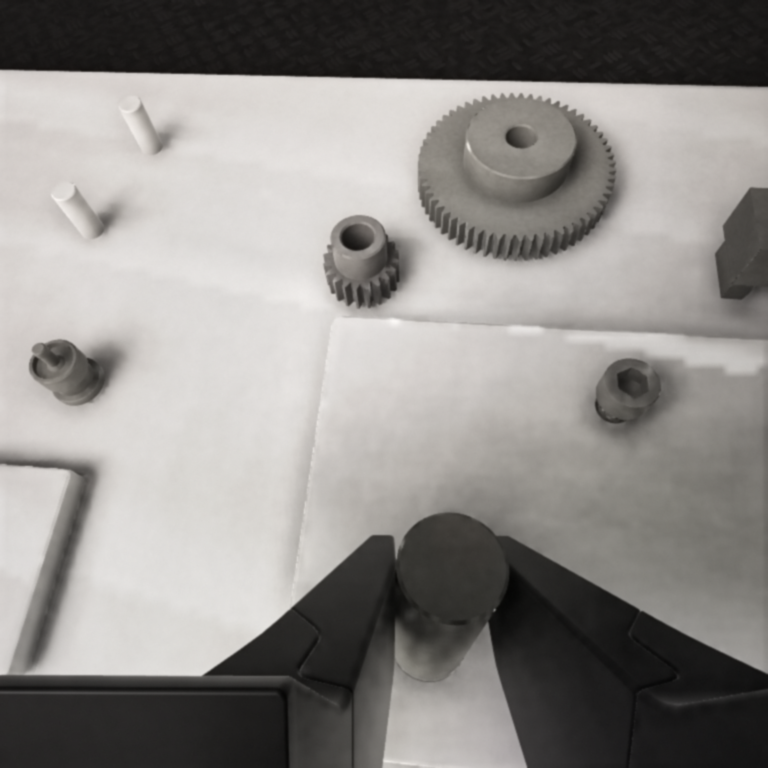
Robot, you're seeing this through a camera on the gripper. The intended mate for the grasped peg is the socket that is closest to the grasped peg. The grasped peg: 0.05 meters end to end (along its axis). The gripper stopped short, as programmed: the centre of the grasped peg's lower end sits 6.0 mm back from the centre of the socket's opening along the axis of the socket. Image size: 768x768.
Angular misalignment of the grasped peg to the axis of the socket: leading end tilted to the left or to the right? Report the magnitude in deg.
3° left
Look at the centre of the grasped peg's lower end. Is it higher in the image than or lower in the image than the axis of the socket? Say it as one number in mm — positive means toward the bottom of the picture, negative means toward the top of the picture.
0.1
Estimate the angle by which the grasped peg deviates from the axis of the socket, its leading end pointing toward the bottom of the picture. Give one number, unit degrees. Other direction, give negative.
10
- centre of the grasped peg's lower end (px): (428, 638)
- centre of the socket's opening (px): (428, 638)
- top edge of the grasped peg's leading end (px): (426, 598)
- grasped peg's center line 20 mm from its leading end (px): (435, 615)
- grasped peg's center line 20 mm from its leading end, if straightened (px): (430, 634)
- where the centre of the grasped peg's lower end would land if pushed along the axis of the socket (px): (427, 638)
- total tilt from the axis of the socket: 10°
